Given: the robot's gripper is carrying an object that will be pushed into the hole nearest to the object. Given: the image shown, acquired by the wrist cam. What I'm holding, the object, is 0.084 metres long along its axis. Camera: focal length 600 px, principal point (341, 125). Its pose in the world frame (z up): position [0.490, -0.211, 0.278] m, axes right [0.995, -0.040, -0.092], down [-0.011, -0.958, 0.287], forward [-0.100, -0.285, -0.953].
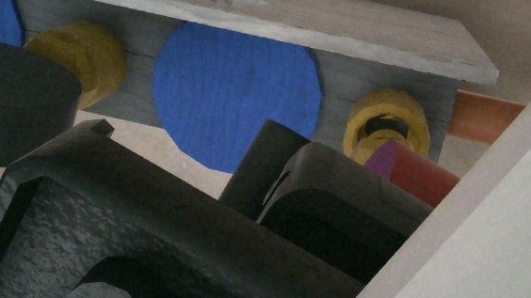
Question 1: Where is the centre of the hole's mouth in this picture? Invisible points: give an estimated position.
(385, 144)
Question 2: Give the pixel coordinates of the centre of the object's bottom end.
(386, 148)
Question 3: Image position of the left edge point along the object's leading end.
(364, 146)
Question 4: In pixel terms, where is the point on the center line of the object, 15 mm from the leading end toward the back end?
(384, 166)
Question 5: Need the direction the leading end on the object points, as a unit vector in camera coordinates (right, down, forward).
[0.10, -0.36, 0.93]
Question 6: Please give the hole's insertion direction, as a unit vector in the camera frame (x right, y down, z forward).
[0.09, -0.29, 0.95]
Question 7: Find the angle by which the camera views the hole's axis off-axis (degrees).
19
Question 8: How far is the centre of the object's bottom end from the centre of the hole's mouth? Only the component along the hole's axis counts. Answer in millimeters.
4.7 mm
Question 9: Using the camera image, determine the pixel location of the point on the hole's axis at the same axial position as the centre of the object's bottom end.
(385, 149)
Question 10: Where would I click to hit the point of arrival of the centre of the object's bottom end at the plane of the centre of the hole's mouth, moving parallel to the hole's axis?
(386, 143)
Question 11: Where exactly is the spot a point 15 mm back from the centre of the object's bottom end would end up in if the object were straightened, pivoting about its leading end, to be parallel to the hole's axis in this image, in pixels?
(385, 163)
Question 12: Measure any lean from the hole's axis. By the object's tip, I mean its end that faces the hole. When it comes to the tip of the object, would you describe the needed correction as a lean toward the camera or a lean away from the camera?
Away
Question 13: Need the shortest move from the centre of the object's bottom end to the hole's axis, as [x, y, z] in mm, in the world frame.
[-0.2, -0.5, 0.0]
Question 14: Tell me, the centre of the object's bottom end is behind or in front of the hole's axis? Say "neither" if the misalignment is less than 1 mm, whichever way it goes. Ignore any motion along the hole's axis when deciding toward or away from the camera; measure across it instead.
neither
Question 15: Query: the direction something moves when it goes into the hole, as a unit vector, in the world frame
[0.00, 0.00, -1.00]
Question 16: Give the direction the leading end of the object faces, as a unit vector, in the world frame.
[0.01, 0.07, -1.00]
